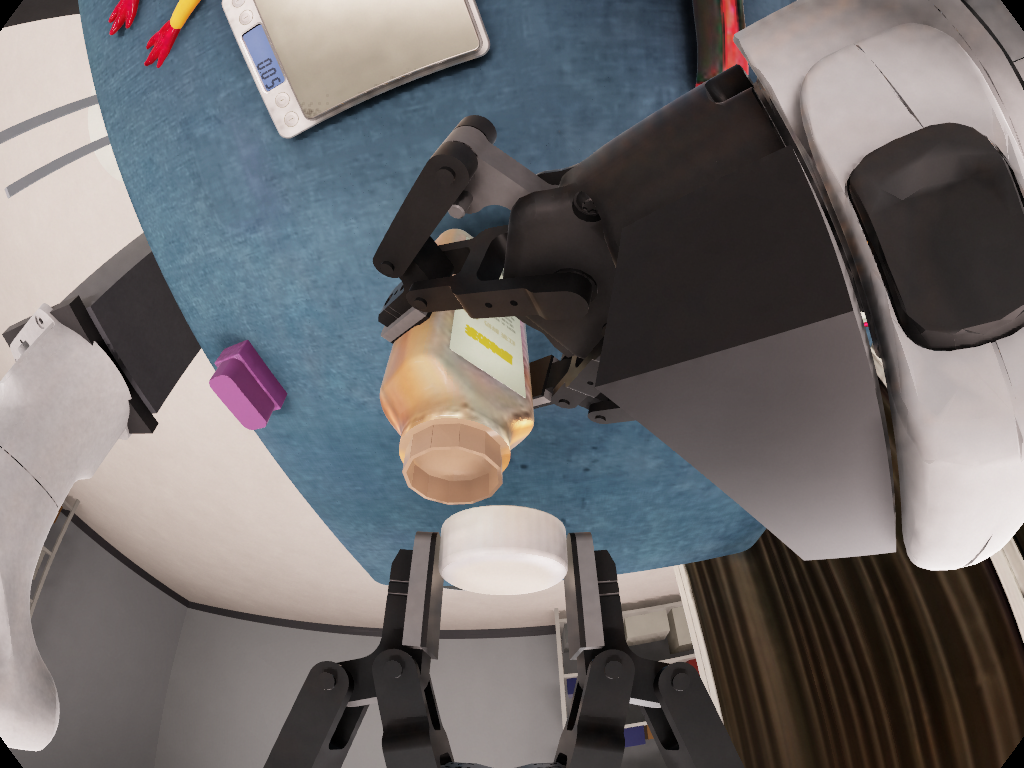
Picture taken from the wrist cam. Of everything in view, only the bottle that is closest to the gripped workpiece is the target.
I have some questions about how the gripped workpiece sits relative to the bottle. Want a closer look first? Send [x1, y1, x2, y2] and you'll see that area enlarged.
[340, 360, 680, 700]
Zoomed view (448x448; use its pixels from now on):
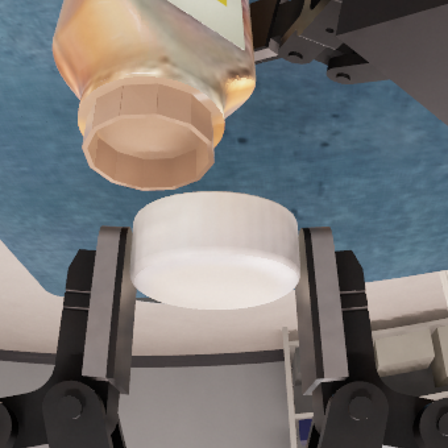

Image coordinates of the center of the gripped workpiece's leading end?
(214,228)

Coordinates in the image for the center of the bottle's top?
(148,156)

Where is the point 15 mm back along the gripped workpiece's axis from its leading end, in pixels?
(215,284)

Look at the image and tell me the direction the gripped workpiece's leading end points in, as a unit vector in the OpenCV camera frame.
[-0.01, -0.70, 0.71]

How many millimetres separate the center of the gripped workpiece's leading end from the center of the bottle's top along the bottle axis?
20.1 mm

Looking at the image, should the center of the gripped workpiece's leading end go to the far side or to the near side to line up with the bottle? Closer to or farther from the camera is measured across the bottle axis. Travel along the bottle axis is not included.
Near side

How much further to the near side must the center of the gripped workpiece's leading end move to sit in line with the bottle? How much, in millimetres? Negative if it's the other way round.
2.2

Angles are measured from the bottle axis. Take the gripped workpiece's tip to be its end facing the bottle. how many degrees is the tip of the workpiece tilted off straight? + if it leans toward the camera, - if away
+2°

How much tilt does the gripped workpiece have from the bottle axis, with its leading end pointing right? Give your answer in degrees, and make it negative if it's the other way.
1
